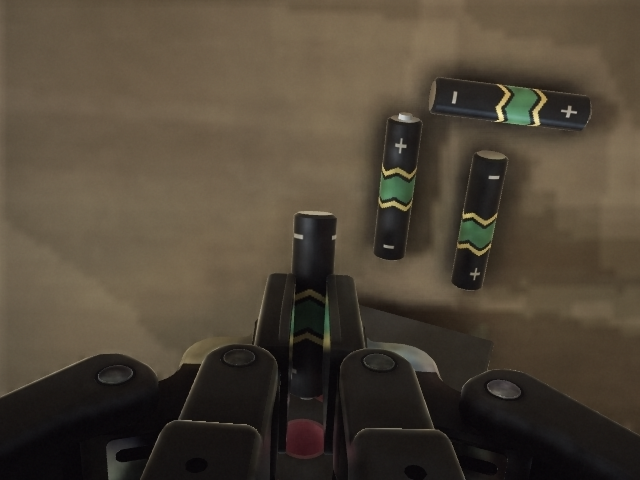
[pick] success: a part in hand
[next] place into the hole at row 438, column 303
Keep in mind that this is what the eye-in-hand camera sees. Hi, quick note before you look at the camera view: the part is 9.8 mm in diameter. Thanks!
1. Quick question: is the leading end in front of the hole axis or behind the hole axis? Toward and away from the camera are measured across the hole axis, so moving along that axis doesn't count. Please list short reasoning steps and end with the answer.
Leading end at (306, 396), hole at (303, 438)
Gap along the axis ≈ 5.9 mm
Pushed straight in, it lands at (304, 416)
Its miss has a component of 22.0 px away from the viewer
Scale that way ≈ 3.06 px/mm
Offset = 22.0 / 3.06 = 7.2 mm
Answer: Behind

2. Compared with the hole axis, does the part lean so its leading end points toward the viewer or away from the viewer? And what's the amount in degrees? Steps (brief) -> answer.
If it were straight, the part would be seen about 49° from end-on
It's seen about 67° from end-on
Its back end leans 67 - 49 = 18° away from the viewer, so its leading end points toward the viewer
Answer: Toward, 18°

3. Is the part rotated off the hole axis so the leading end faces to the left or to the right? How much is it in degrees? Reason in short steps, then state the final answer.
Leading end at (306, 396)
30 mm back along its center line: (312, 271)
If it were straight, that would be at (314, 286)
The difference has a component of 3.5 px to the left
At about 4.53 px/mm, that's 3.5 / 4.53 = 0.8 mm
Its back end leans asin(0.8 / 30) = 2° that way, so its leading end points to the right
Answer: Right, 2°

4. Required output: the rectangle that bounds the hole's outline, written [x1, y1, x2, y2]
[280, 421, 326, 455]

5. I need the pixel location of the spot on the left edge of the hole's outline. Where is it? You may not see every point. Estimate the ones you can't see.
(280, 436)

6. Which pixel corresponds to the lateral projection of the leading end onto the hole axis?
(305, 418)

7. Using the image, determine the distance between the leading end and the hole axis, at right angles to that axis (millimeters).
7.2 mm

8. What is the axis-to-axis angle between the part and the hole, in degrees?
17°
